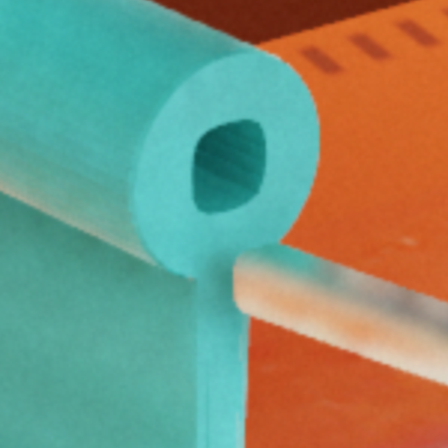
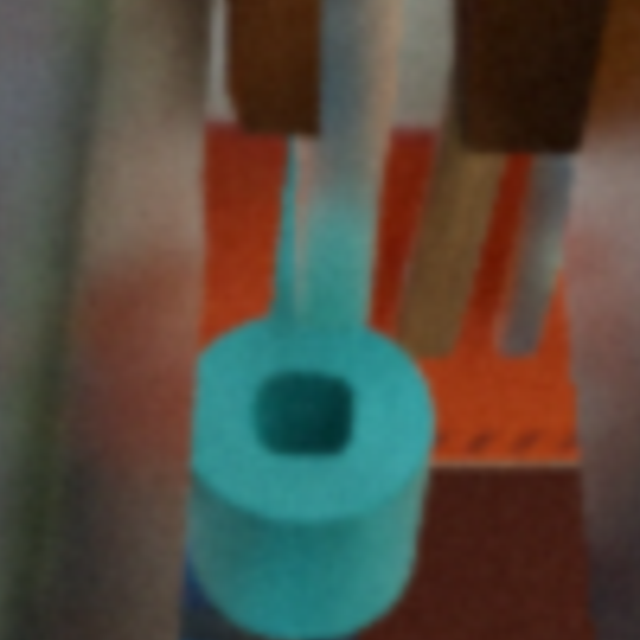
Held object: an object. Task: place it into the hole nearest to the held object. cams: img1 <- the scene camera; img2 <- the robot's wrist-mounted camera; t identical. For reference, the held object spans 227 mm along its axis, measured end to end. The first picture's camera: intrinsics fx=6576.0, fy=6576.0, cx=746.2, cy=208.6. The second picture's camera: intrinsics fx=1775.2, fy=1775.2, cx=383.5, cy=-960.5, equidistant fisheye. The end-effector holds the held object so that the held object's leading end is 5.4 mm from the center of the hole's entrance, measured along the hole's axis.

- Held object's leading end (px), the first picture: (255, 275)
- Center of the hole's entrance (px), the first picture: (228, 166)
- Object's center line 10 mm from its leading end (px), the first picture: (338, 305)
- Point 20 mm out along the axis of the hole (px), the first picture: (397, 244)
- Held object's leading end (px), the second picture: (332, 304)
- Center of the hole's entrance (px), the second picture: (304, 414)
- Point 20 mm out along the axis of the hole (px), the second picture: (306, 288)
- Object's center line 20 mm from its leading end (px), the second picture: (340, 182)
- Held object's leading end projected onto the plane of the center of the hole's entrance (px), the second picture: (330, 337)
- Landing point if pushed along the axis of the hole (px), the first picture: (210, 254)
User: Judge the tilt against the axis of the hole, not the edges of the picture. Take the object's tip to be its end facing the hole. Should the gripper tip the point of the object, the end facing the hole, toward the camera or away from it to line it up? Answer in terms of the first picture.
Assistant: Toward the camera
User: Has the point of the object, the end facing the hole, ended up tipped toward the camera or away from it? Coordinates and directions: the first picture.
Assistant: Away from it
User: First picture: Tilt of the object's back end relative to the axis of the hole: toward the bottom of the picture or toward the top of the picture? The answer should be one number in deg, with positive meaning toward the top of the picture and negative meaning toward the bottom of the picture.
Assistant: 4
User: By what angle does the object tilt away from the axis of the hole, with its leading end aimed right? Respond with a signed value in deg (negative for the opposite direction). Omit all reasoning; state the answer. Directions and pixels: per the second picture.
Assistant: 0
